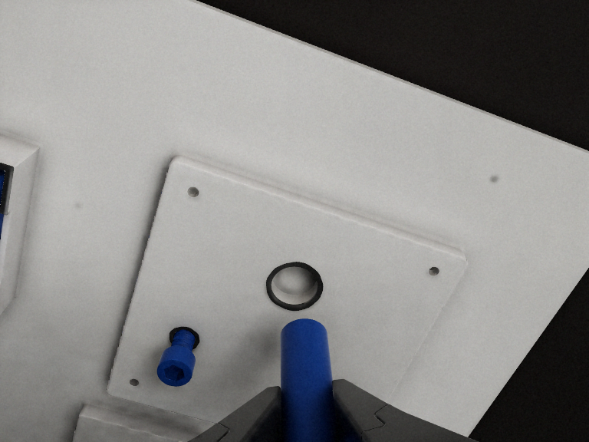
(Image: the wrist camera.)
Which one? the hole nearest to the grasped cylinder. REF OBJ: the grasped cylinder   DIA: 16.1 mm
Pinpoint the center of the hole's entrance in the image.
[294, 286]
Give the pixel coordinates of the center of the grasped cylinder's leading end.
[303, 335]
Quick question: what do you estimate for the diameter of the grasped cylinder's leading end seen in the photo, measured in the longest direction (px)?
47
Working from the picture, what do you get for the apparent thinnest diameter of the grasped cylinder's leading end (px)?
35
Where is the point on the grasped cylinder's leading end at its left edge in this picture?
[280, 336]
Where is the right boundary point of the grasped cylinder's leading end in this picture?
[327, 334]
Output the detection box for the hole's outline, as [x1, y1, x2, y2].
[271, 266, 317, 305]
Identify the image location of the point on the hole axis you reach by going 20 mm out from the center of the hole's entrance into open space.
[294, 319]
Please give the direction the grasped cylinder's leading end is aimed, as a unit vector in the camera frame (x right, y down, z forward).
[-0.03, -0.53, 0.85]
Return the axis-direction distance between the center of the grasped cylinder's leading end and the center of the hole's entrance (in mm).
20
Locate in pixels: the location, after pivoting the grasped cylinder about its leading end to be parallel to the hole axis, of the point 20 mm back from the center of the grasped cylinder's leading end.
[304, 376]
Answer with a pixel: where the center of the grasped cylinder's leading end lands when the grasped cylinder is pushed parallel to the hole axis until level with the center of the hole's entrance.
[303, 301]
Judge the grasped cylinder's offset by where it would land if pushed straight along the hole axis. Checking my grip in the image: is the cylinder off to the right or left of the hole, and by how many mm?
Right, 3 mm
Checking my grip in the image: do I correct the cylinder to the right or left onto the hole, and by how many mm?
Left, 3 mm
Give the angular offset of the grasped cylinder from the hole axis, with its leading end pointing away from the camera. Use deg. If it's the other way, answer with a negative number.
-5
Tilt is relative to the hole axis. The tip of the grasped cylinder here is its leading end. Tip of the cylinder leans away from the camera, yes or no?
No
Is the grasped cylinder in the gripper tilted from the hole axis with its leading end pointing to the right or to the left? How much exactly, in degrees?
2° left
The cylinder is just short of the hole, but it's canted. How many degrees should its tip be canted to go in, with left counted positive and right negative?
-2°
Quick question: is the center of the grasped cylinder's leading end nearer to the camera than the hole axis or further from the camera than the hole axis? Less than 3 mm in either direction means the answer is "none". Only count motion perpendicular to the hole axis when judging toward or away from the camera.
further
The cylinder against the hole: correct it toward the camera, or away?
toward the camera
